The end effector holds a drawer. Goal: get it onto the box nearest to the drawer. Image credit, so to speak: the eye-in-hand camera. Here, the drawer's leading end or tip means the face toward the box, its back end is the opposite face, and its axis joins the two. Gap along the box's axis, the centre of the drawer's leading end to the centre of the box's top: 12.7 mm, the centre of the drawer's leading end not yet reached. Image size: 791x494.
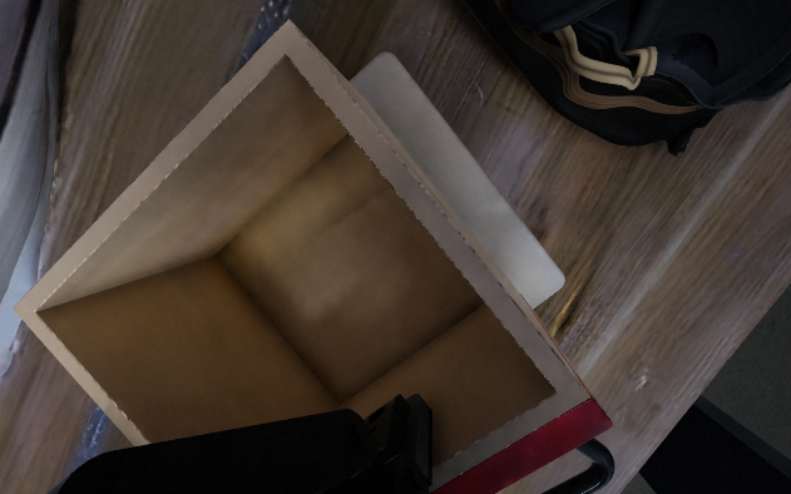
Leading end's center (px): (358, 278)
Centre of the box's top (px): (370, 263)
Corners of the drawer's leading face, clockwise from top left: (202, 253), (367, 100), (531, 307), (351, 429)
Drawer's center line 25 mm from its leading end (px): (345, 293)
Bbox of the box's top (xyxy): [168, 44, 571, 440]
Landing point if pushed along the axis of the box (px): (361, 272)
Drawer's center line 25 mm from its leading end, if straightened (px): (353, 294)
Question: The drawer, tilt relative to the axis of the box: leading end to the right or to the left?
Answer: Right
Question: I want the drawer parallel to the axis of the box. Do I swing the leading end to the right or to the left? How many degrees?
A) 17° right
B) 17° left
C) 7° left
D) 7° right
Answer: C
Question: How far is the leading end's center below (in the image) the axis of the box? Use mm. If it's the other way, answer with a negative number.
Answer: 4
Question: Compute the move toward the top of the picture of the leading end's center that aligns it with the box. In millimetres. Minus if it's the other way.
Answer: 4
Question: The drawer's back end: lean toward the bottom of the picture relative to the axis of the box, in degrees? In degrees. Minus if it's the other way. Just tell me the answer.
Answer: -1
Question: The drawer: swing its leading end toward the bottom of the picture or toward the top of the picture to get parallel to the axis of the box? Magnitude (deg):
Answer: Up, 1°
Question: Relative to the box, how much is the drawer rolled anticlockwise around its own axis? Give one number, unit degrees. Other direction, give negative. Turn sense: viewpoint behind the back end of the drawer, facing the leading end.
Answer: 0
